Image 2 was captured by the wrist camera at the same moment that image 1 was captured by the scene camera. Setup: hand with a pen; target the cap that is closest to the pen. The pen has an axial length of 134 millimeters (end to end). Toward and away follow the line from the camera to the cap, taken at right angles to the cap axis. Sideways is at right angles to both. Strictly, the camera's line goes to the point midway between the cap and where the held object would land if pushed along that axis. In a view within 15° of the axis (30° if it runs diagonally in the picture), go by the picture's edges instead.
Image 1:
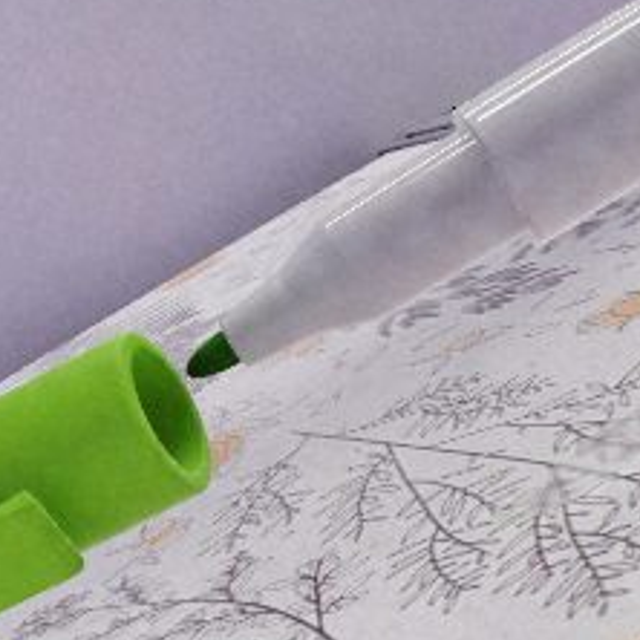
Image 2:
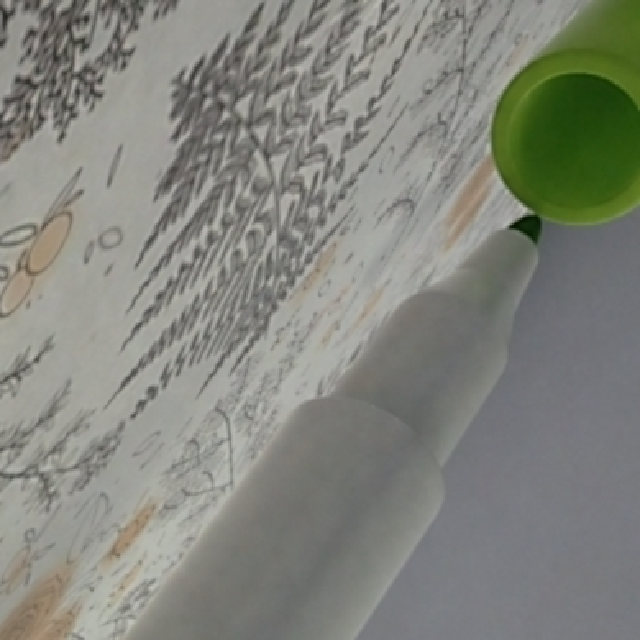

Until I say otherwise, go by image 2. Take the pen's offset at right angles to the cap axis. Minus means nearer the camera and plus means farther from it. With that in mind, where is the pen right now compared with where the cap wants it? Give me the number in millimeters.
+5.1 mm

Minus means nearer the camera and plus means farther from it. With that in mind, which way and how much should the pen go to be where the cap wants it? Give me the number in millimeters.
-5.1 mm

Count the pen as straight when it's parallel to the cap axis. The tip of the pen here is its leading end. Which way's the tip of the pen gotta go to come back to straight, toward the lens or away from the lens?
Away

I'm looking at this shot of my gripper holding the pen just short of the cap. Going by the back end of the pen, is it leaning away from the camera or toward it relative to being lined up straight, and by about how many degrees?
Away from the camera, 9°
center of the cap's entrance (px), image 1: (167, 410)
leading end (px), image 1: (186, 374)
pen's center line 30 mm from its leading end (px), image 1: (577, 128)
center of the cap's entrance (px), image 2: (575, 141)
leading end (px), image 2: (535, 217)
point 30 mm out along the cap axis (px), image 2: (342, 385)
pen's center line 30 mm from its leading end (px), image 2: (309, 539)
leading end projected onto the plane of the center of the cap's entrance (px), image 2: (539, 212)
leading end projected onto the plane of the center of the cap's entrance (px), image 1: (178, 378)
